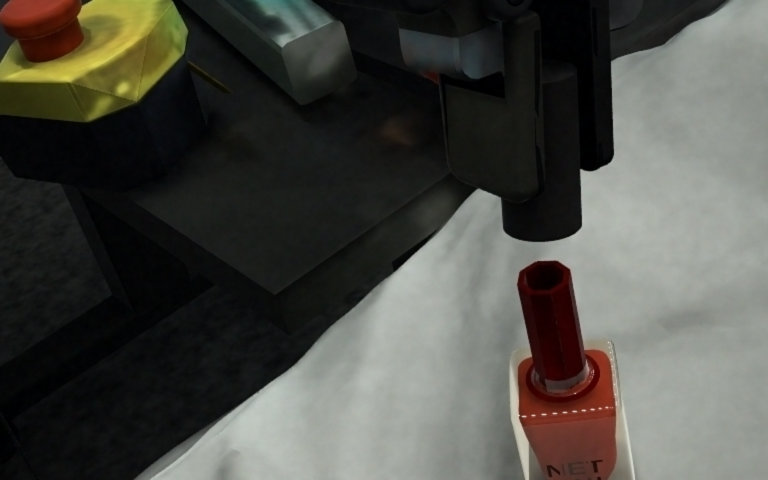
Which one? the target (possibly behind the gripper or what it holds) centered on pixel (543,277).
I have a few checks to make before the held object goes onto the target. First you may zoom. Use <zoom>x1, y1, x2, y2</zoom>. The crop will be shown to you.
<zoom>440, 150, 660, 370</zoom>
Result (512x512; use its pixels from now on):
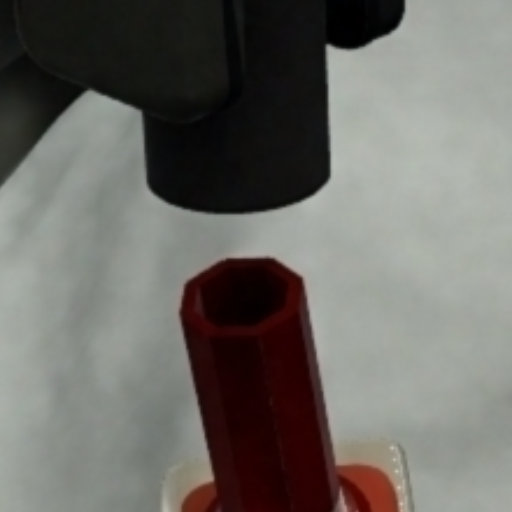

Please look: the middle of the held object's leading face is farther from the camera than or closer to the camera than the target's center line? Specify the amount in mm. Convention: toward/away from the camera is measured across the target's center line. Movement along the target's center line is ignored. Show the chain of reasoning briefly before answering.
Bottom at (238, 178), target at (241, 296)
Gap along the axis ≈ 22.3 mm
Pushed straight on, it lands at (272, 358)
Its miss has a component of 67.1 px closer to the camera
Scale that way ≈ 6.61 px/mm
Offset = 67.1 / 6.61 = 10.2 mm
=> Closer, 10.2 mm

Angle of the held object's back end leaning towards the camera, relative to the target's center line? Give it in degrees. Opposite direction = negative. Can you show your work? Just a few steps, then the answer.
Bottom at (238, 178)
10 mm back along its center line: (233, 76)
If it were straight, that would be at (221, 90)
The difference has a component of 15.0 px farther from the camera
At about 6.42 px/mm, that's 15.0 / 6.42 = 2.3 mm
Its back end leans asin(2.3 / 10) = 13° that way, so its bottom points closer to the camera
=> -13

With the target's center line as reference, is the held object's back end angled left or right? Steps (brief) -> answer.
Bottom at (238, 178)
10 mm back along its center line: (233, 76)
If it were straight, that would be at (221, 90)
The difference has a component of 13.9 px right
At about 11.19 px/mm, that's 13.9 / 11.19 = 1.2 mm
Its back end leans asin(1.2 / 10) = 7° that way, so its bottom points left
=> Right

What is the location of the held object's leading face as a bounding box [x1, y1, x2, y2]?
[147, 142, 330, 215]

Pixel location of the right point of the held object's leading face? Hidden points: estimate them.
(330, 171)

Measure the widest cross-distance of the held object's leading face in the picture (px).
184 px

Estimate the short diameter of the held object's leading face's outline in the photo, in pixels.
72 px

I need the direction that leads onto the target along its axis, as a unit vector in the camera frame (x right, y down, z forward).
[0.22, 0.78, 0.59]

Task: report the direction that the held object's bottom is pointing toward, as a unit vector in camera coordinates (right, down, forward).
[0.10, 0.91, 0.40]
